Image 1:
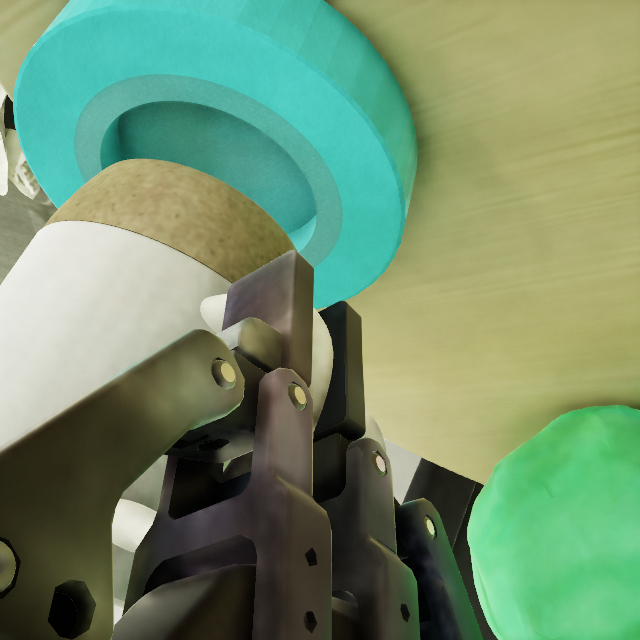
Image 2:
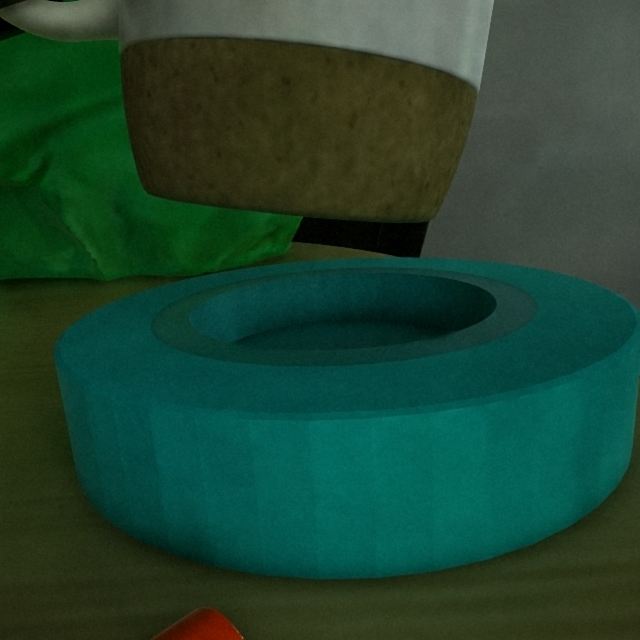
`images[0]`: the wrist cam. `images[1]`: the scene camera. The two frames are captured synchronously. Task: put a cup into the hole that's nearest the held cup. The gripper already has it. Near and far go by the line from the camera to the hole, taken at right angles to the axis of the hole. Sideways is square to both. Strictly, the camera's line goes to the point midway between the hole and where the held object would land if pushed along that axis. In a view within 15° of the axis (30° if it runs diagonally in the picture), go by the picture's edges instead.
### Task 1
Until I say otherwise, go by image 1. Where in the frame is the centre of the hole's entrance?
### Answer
x=208, y=195
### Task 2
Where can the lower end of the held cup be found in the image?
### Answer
x=202, y=235
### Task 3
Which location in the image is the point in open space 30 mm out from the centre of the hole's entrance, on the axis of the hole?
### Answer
x=181, y=254
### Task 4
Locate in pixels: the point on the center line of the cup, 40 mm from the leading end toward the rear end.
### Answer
x=148, y=333
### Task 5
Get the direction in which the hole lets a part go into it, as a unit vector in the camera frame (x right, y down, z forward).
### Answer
[0.23, -0.80, 0.55]
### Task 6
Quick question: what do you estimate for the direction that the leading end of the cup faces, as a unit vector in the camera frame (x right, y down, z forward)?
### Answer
[0.34, -0.83, 0.44]
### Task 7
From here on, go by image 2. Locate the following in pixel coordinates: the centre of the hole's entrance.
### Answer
x=340, y=301
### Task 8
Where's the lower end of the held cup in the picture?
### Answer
x=291, y=207
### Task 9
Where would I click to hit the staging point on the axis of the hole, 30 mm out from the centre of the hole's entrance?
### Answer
x=335, y=193
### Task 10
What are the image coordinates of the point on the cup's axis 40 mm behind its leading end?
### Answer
x=305, y=42
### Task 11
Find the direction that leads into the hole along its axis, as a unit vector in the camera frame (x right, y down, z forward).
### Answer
[0.06, 0.96, 0.27]
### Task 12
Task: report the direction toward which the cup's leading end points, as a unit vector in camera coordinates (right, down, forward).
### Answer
[-0.10, 0.97, 0.24]
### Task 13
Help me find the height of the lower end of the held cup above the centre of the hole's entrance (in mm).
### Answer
27 mm
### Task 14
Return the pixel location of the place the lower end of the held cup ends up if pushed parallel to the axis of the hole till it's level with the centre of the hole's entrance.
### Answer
x=298, y=308
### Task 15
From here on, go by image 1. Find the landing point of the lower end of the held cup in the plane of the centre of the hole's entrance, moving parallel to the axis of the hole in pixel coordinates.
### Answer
x=226, y=180
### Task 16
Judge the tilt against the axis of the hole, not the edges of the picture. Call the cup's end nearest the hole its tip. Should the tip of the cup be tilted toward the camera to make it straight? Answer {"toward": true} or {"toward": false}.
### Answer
{"toward": false}
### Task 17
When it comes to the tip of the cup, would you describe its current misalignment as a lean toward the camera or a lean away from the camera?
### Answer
Toward
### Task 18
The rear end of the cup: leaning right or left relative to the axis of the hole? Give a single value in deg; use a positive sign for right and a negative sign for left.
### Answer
-4
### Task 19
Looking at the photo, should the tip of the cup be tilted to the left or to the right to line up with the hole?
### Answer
To the left.
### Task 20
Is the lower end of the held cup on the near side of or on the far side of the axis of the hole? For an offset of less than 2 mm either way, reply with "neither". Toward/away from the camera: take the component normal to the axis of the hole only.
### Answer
near side
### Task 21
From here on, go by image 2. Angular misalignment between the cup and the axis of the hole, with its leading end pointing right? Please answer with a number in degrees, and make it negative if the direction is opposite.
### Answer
-9
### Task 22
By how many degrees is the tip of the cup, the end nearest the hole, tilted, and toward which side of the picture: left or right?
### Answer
9° to the left
